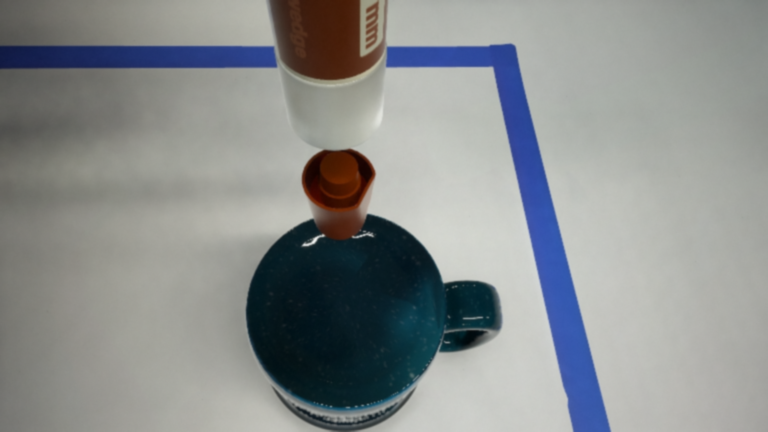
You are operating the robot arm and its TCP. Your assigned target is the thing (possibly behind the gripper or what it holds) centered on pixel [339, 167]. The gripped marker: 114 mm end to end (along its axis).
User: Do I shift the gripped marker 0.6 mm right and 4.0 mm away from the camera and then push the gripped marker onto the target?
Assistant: No. Tilt the gripped marker's tail end 3° toward the camera, pivoting on its lower end. Then make that move, and push it straight on.
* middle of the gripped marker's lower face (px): (335, 112)
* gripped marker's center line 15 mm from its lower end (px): (331, 50)
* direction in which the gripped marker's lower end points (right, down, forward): [-0.05, 0.48, 0.88]
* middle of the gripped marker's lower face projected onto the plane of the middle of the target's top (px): (336, 181)
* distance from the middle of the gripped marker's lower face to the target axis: 4.0 mm
